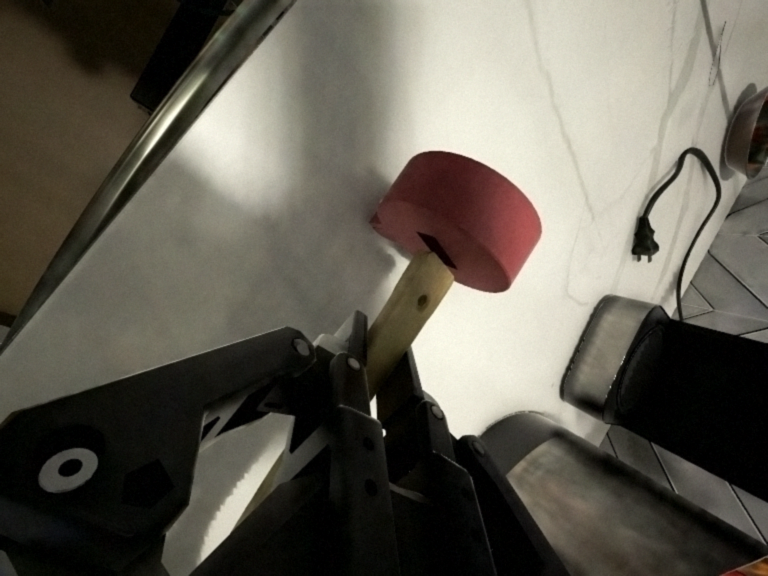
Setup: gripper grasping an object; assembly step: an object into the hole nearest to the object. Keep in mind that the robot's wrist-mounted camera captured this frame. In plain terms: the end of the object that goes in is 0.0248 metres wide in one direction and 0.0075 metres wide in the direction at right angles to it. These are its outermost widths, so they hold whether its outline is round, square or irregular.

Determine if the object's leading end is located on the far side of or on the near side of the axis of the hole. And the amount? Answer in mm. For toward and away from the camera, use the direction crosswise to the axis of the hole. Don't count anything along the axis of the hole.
1.8 mm to the near side
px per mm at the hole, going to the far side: 0.7
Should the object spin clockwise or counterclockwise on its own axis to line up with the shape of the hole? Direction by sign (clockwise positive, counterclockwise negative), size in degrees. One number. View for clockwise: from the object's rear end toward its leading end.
4
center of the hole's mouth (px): (438, 251)
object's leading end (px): (439, 262)
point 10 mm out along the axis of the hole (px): (426, 269)
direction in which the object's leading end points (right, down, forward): [0.54, -0.83, 0.11]
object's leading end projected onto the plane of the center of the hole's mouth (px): (444, 254)
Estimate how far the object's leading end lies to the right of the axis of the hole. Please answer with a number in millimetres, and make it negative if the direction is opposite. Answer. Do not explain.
3.1
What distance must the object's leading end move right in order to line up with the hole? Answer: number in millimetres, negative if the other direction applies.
-3.1
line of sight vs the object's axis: 73°
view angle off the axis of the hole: 73°
